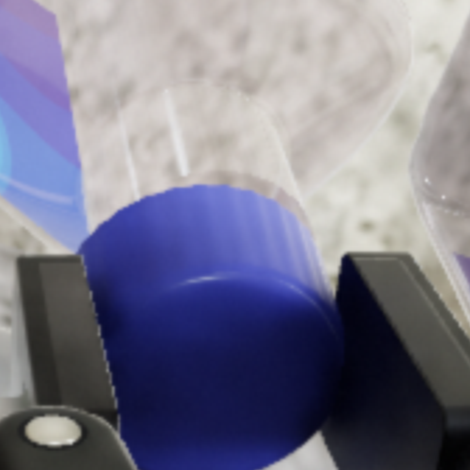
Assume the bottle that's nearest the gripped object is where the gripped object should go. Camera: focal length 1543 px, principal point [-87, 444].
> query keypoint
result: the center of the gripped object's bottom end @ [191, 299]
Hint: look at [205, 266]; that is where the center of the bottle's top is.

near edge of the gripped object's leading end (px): [163, 189]
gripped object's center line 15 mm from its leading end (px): [209, 377]
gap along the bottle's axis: 2.8 mm
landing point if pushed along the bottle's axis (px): [188, 286]
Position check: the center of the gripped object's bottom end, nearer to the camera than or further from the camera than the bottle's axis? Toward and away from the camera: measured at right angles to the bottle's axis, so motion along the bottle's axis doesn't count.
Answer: further
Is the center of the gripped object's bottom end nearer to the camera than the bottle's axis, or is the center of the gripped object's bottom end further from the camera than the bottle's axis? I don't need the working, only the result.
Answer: further
